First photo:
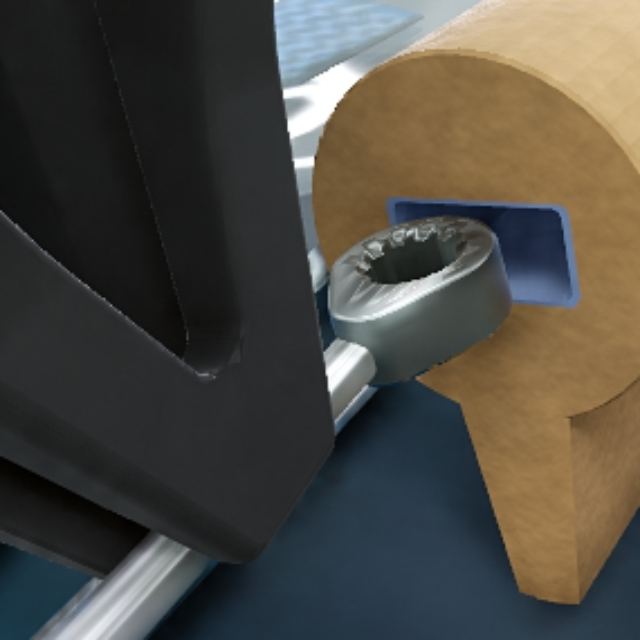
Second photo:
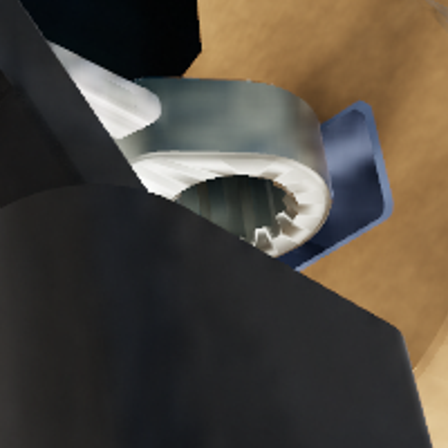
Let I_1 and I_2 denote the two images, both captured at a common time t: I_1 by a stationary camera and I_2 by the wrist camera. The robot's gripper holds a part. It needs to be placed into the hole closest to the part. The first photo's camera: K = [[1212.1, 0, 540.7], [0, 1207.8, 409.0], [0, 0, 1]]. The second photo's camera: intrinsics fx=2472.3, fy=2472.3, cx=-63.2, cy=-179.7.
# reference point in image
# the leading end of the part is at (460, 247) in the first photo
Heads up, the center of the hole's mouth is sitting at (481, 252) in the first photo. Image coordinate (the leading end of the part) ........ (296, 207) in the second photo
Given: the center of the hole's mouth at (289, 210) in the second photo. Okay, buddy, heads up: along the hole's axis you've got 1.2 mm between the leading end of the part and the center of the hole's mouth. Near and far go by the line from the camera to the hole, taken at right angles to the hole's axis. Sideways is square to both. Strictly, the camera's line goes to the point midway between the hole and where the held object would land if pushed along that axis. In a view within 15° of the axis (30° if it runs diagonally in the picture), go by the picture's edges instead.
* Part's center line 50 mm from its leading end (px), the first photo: (163, 575)
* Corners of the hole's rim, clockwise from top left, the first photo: (391, 201), (560, 209), (574, 304), (411, 290)
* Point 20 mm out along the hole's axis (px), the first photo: (383, 345)
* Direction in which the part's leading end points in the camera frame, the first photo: [0.40, -0.59, 0.70]
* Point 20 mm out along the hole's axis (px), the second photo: (118, 144)
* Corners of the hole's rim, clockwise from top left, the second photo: (199, 206), (361, 103), (387, 213), (218, 314)
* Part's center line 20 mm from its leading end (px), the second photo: (120, 126)
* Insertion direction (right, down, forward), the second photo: [0.77, 0.35, 0.53]
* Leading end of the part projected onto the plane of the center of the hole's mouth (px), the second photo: (306, 211)
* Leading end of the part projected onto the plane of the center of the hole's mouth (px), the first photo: (465, 242)

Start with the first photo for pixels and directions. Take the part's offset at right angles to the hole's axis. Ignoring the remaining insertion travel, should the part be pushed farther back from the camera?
No.

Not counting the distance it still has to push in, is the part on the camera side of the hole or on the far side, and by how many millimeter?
On the far side, 1 mm.

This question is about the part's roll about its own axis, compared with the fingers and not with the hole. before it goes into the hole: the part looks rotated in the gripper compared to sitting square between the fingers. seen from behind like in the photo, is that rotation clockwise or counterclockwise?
clockwise

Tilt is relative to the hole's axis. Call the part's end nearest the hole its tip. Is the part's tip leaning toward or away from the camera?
It's leaning toward the camera.

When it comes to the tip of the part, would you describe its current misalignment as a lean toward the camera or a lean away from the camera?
Toward

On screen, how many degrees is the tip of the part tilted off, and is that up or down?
3°, up

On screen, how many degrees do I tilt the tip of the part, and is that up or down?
3°, down
